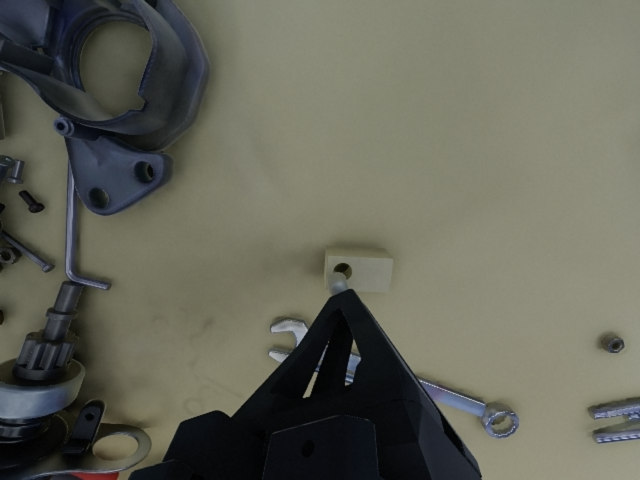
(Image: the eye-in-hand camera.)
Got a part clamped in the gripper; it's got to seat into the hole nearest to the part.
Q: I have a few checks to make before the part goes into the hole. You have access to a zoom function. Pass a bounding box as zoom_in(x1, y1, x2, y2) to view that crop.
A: zoom_in(270, 230, 370, 330)
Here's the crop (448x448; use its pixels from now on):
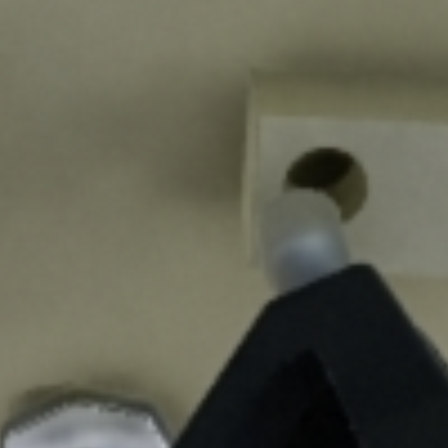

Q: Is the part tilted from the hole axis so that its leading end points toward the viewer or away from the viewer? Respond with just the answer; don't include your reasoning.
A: Toward

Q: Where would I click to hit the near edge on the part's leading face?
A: (289, 189)

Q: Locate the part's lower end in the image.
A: (297, 220)

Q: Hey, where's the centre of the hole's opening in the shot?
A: (325, 188)

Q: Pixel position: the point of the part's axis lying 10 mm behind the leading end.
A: (309, 274)

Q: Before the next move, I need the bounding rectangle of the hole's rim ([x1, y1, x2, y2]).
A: [283, 147, 367, 227]

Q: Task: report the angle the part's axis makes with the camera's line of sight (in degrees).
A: 43
